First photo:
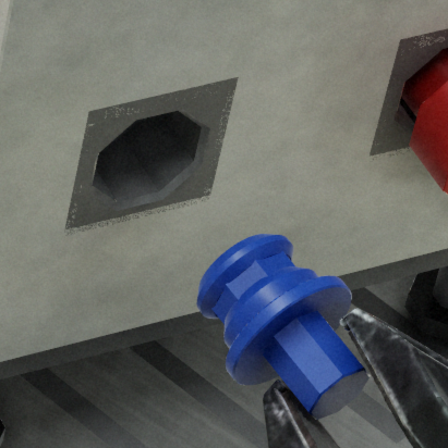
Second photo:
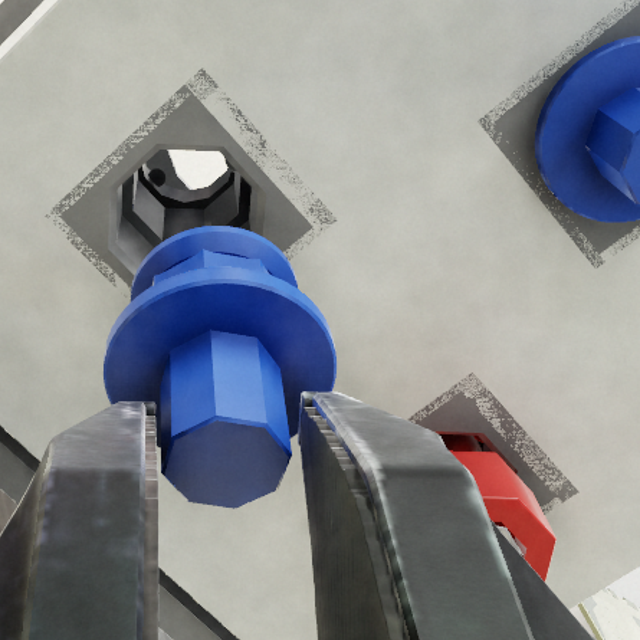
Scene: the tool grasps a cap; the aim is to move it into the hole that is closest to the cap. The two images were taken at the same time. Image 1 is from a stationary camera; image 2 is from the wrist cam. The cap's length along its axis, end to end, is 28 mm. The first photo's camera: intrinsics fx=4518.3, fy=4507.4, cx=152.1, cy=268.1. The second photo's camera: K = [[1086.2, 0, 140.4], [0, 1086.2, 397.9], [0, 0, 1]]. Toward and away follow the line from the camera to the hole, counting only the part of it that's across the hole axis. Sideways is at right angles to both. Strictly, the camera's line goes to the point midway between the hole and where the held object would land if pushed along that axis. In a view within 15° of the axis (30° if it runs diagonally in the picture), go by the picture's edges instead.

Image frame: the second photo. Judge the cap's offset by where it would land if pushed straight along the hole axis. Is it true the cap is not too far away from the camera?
Yes
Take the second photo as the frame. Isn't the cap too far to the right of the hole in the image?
Yes
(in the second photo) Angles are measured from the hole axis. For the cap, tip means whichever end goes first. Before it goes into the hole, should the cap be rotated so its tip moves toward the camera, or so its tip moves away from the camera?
It should be rotated so its tip moves away from the camera.
